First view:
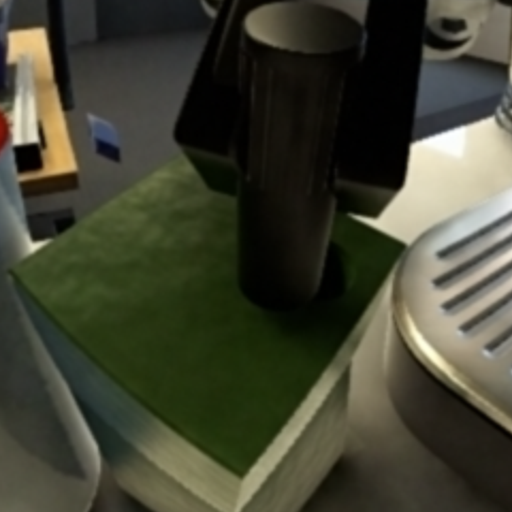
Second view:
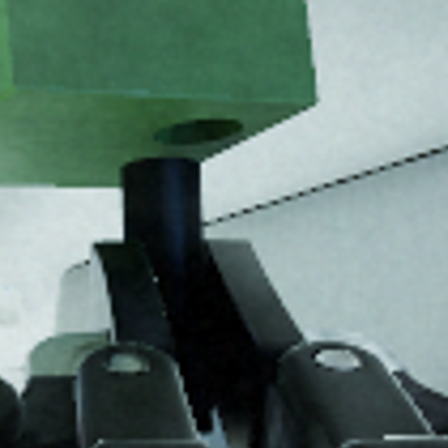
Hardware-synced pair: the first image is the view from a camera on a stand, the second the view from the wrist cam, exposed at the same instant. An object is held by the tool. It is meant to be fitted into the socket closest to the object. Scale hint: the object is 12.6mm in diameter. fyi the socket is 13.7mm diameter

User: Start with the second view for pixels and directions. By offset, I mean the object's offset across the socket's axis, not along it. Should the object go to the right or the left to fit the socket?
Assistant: It should go to the right.

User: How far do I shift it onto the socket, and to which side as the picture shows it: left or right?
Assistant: 6.3 mm to the right

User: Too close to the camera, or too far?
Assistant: Too far.

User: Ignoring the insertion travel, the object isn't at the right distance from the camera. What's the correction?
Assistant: Bring it closer to the camera.

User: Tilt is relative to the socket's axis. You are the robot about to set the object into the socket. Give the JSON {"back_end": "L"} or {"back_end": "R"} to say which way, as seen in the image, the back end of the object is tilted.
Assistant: {"back_end": "L"}

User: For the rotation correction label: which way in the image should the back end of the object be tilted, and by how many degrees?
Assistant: Right, 3°

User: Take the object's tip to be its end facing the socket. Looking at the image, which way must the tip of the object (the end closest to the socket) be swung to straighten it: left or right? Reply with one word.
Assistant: left
